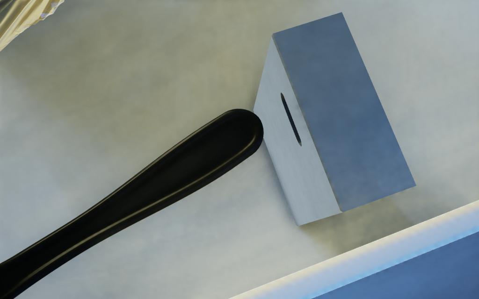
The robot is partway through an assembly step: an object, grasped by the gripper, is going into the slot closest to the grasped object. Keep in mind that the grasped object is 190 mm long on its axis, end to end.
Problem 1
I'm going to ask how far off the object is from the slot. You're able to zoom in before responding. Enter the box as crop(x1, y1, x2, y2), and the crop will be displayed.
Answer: crop(70, 9, 360, 299)
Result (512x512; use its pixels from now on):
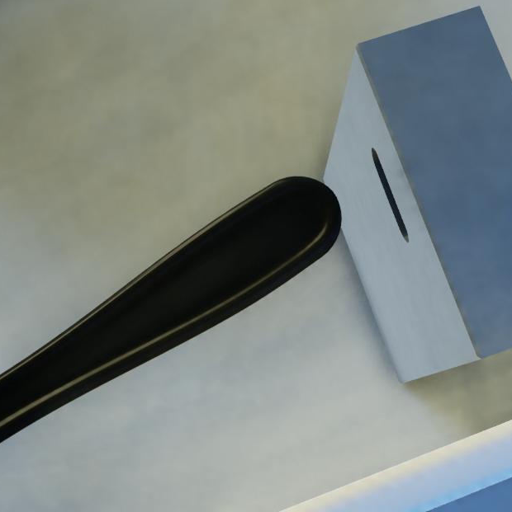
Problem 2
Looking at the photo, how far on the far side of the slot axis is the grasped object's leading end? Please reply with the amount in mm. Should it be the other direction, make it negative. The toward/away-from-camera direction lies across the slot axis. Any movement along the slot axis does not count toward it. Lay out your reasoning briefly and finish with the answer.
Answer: Leading end at (334, 194), slot at (389, 195)
Gap along the axis ≈ 10.8 mm
Pushed straight in, it lands at (381, 178)
Its miss has a component of 2.8 px away from the camera
Scale that way ≈ 1.07 px/mm
Offset = 2.8 / 1.07 = 2.6 mm
=> +2.6
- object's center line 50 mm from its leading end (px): (137, 324)
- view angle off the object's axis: 82°
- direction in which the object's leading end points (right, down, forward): [0.83, -0.55, 0.06]
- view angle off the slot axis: 77°
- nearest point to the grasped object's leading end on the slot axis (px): (342, 211)
